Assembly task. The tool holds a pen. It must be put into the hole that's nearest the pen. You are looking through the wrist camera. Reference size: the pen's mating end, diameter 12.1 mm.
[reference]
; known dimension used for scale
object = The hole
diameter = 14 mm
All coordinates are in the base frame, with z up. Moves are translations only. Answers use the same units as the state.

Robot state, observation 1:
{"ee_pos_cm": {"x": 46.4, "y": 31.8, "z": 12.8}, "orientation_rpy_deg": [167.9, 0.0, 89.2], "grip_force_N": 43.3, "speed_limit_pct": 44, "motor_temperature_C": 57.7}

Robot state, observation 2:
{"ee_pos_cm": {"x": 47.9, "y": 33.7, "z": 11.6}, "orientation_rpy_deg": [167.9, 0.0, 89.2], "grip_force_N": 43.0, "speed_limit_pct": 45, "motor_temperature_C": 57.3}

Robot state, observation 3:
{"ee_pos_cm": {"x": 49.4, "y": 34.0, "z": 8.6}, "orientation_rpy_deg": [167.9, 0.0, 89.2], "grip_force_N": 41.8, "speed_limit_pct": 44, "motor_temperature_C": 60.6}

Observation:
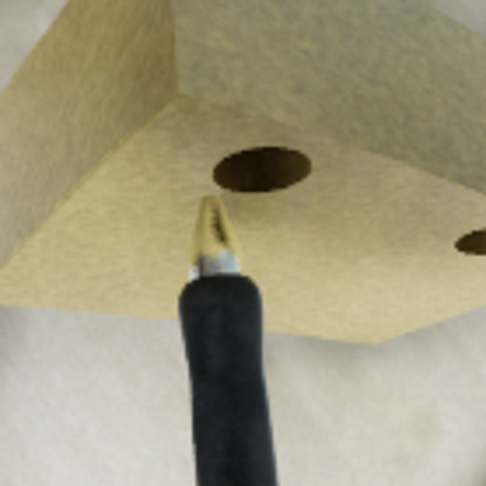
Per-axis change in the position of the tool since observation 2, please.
{"x": 1.5, "y": 0.3, "z": -3.0}

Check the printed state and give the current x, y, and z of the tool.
{"x": 49.4, "y": 34.0, "z": 8.6}

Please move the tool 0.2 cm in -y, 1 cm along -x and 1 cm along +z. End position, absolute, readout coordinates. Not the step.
{"x": 48.4, "y": 33.8, "z": 9.6}
